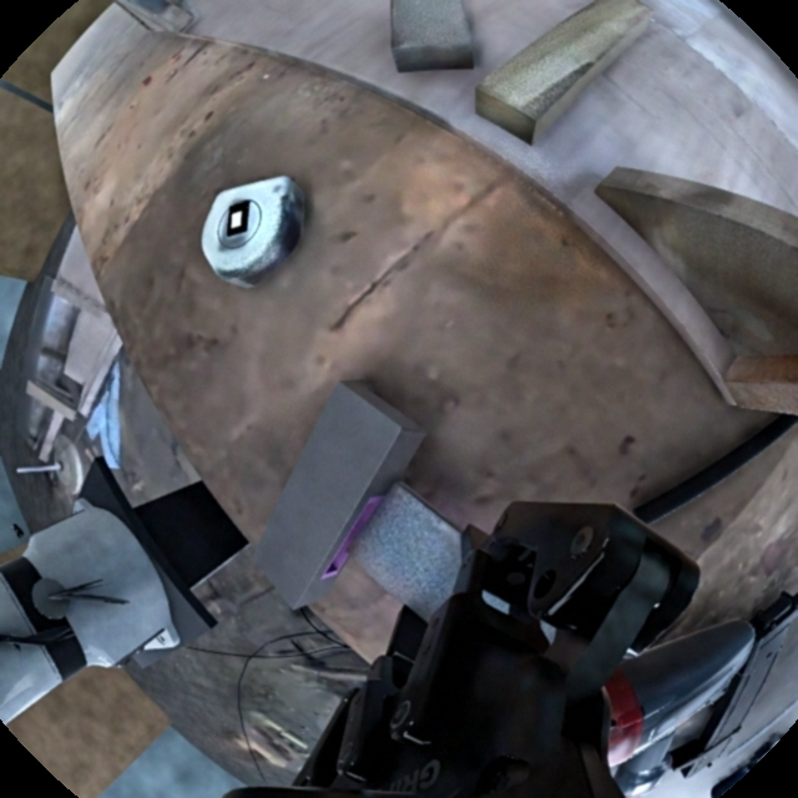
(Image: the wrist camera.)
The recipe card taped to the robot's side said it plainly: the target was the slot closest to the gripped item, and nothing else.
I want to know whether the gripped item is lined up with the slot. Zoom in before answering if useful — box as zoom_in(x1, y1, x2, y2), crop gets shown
zoom_in(300, 390, 520, 610)
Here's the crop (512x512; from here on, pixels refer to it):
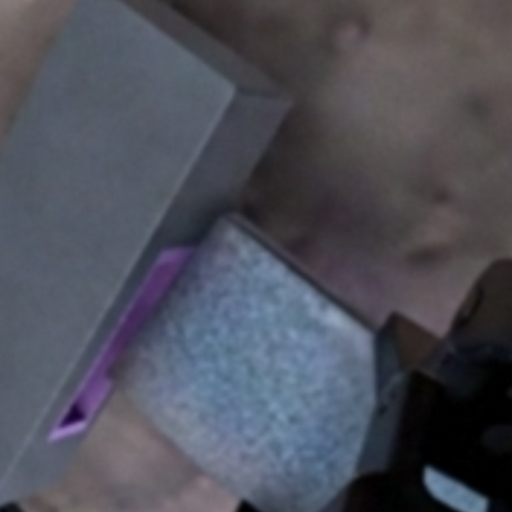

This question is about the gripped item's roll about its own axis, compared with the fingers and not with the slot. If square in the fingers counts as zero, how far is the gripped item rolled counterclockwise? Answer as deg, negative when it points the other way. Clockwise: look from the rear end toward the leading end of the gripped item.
0

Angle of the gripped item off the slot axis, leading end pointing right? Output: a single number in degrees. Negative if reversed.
0

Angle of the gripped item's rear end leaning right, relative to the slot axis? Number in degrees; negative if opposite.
0

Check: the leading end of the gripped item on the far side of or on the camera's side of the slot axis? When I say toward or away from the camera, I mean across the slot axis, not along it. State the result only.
camera's side

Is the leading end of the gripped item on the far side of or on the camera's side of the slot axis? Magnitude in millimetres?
2.9 mm to the camera's side

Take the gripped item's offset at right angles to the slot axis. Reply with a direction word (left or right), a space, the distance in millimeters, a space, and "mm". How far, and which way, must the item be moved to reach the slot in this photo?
left 15.9 mm

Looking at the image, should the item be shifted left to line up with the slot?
Yes

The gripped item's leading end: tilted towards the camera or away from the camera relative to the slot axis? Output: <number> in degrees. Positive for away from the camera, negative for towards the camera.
-1

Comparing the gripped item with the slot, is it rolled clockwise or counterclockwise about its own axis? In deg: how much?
5° clockwise

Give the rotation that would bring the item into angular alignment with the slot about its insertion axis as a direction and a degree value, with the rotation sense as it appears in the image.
anticlockwise 5 deg

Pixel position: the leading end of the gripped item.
[167, 295]

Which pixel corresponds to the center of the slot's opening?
[118, 349]

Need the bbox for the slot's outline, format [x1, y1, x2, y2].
[55, 259, 187, 430]

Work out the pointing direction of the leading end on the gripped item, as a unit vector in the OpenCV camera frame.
[-0.72, -0.49, 0.49]

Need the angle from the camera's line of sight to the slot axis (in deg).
68

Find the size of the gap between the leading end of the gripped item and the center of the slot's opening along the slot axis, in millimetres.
0.2

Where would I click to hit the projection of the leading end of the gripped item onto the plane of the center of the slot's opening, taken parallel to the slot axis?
[166, 294]

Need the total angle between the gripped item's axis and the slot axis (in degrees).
1
